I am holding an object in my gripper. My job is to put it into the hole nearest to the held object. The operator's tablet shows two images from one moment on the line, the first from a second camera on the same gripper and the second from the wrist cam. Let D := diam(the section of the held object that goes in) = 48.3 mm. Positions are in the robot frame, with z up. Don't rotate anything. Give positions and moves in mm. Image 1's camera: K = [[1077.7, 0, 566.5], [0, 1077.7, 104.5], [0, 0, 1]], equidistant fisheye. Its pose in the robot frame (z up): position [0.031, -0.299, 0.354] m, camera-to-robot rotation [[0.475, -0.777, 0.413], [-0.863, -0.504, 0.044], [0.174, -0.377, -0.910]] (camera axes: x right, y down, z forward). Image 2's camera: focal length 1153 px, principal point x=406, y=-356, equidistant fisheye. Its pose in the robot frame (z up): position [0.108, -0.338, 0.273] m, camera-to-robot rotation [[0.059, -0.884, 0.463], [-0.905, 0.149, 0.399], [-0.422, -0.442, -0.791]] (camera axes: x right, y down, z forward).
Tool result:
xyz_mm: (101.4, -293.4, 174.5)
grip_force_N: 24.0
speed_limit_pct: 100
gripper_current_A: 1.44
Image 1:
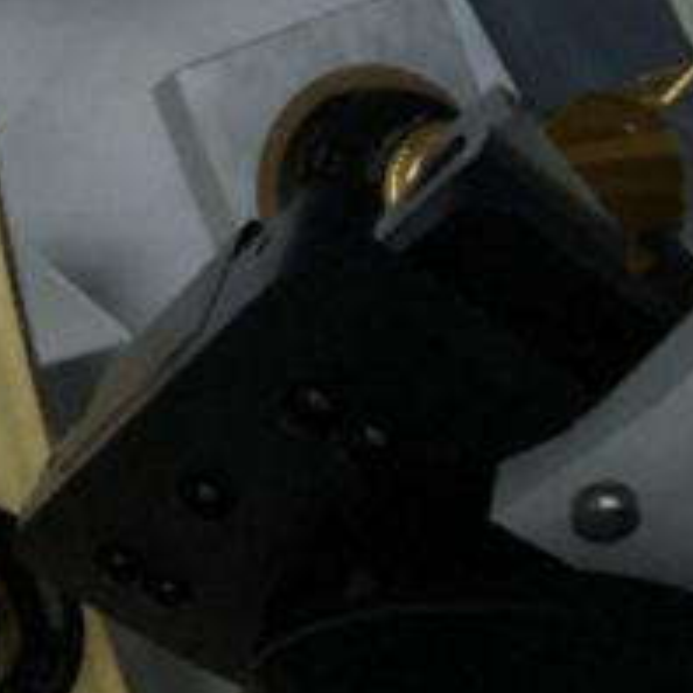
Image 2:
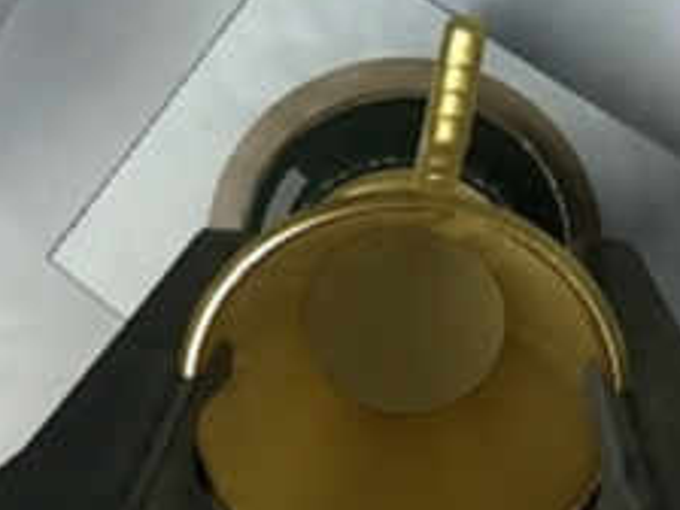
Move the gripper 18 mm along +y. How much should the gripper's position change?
(0.0, 18.0, 0.0)
